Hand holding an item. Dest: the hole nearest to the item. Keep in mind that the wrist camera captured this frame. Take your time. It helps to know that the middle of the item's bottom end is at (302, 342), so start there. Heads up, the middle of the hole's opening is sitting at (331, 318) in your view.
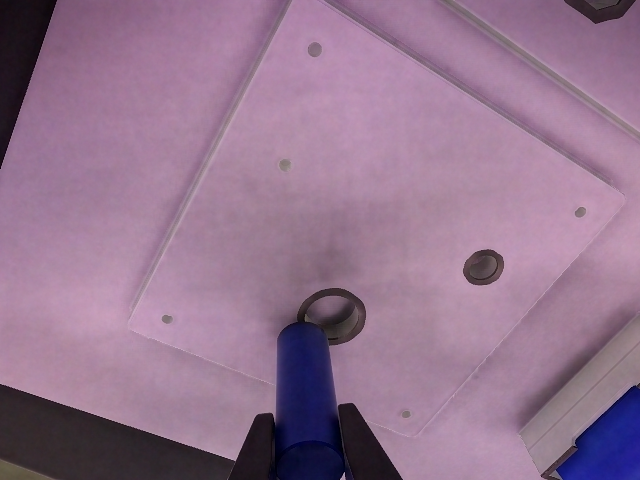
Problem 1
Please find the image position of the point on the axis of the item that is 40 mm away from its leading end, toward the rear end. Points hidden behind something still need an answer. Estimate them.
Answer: (307, 436)

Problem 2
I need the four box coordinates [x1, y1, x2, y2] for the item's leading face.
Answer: [276, 320, 328, 363]

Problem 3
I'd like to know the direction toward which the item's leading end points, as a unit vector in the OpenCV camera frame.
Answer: [-0.06, -0.39, 0.92]

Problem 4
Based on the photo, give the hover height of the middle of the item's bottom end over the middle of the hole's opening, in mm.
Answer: 3 mm

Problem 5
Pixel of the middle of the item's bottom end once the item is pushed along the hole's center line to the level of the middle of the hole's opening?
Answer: (302, 336)

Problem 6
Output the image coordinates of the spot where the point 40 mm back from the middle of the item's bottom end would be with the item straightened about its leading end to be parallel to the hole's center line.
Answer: (309, 445)

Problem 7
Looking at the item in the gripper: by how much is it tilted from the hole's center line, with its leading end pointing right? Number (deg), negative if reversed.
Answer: 0

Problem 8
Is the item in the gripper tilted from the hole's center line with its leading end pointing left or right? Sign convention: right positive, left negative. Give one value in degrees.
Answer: 0

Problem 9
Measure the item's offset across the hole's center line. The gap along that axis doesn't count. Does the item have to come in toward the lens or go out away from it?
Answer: in

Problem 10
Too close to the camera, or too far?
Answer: Too far.

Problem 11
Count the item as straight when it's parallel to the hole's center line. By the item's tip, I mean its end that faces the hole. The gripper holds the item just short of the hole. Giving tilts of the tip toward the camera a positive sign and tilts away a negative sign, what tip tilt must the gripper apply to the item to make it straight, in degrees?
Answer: +4°

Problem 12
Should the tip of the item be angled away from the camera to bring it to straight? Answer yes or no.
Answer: no

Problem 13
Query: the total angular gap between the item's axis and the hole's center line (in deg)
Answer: 4°
